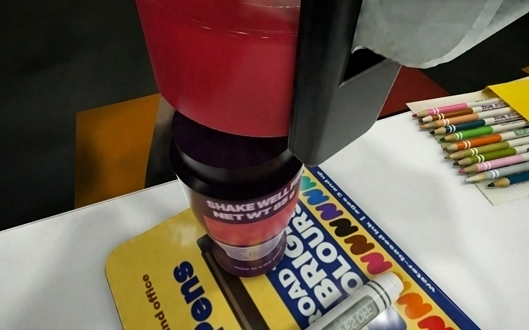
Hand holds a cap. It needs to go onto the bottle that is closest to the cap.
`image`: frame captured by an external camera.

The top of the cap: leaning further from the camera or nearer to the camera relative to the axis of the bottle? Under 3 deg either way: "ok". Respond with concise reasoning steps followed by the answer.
If it were straight, the cap would be seen about 57° from end-on
It's seen about 59° from end-on
Its top leans 59 - 57 = 2° further from the camera, so its leading end points nearer to the camera
Answer: ok
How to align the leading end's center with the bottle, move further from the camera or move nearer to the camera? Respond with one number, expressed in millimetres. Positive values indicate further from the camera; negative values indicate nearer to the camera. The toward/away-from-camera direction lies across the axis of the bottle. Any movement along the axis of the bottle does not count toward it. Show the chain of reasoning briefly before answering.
Leading end at (258, 69), bottle at (236, 117)
Gap along the axis ≈ 21.6 mm
Pushed straight on, it lands at (259, 129)
Its miss has a component of 12.8 px nearer to the camera
Scale that way ≈ 2.16 px/mm
Offset = 12.8 / 2.16 = 5.9 mm
Answer: 5.9
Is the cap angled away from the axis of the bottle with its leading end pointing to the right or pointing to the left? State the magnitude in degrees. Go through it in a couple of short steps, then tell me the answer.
Leading end at (258, 69)
10 mm back along its center line: (260, 29)
If it were straight, that would be at (257, 30)
The difference has a component of 3.6 px to the right
At about 4.43 px/mm, that's 3.6 / 4.43 = 0.8 mm
Its top leans asin(0.8 / 10) = 5° that way, so its leading end points to the left
Answer: 5 deg left
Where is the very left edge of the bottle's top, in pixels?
(171, 121)
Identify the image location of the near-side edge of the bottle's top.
(237, 169)
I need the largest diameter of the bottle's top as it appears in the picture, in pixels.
130
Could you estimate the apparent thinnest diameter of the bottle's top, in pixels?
89
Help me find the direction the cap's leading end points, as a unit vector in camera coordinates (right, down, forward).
[-0.08, 0.63, 0.77]
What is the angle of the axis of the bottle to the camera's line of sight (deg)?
47
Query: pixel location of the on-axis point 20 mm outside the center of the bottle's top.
(230, 63)
